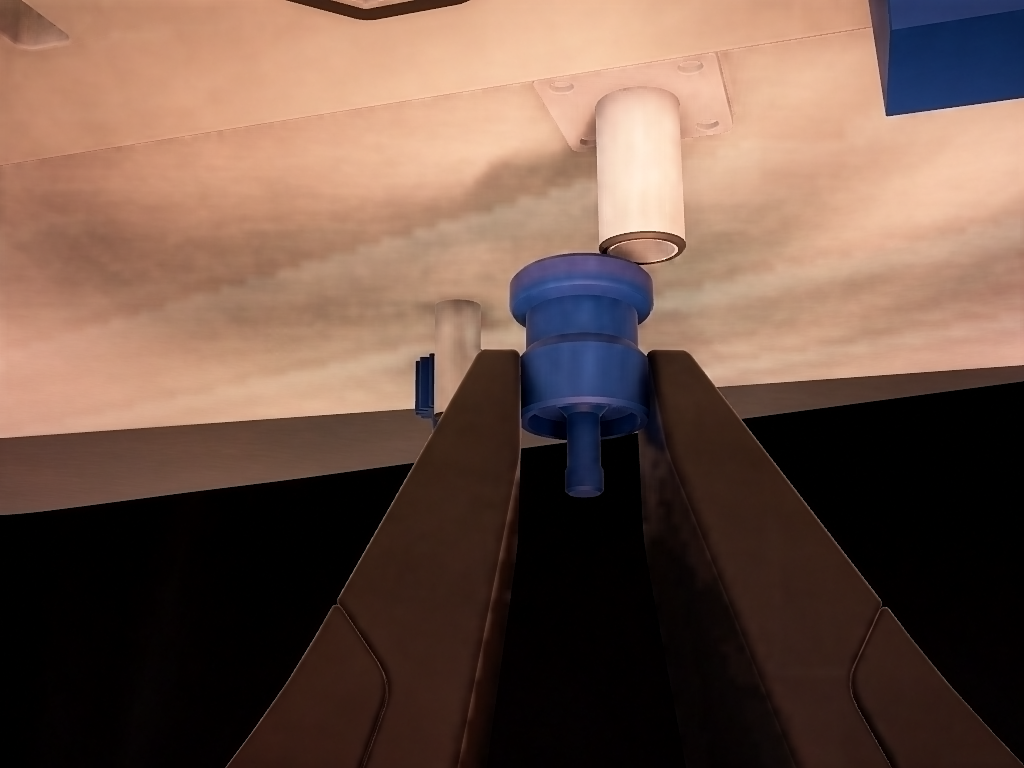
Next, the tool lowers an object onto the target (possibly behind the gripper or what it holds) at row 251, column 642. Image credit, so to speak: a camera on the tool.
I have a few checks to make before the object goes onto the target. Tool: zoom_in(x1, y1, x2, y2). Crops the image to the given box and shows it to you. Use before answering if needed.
zoom_in(350, 110, 810, 570)
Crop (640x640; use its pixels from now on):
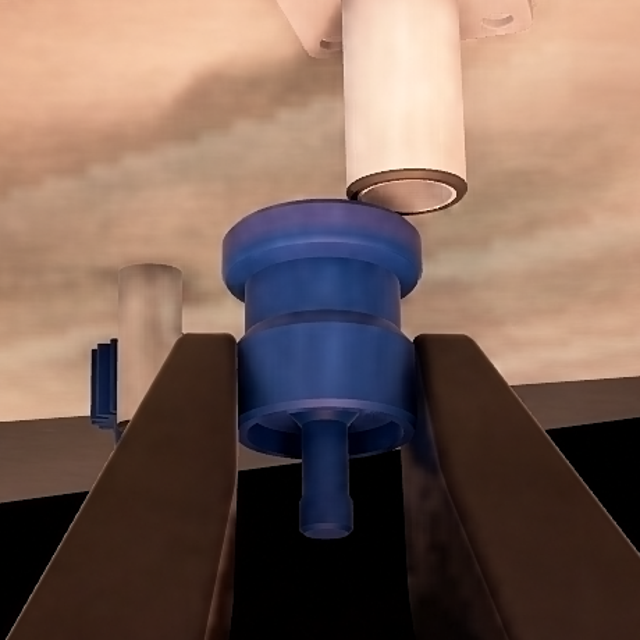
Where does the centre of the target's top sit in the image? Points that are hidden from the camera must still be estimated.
(406, 197)
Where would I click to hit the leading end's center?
(321, 240)
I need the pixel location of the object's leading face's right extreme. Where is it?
(421, 236)
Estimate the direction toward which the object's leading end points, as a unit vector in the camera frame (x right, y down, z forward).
[0.00, -0.94, 0.33]
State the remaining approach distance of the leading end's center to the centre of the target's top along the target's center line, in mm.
1.5 mm
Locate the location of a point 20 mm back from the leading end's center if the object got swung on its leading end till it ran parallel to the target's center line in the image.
(327, 514)
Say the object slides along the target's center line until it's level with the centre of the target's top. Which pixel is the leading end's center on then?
(320, 219)
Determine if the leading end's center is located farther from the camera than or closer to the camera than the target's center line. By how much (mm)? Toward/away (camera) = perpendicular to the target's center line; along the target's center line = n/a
Farther, 4.1 mm
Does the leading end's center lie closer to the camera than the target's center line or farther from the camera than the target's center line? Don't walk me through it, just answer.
Farther
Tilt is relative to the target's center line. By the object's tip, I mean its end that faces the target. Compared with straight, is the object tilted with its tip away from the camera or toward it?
It's tilted with its tip away from the camera.
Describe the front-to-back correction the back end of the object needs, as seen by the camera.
Leaning away from the camera
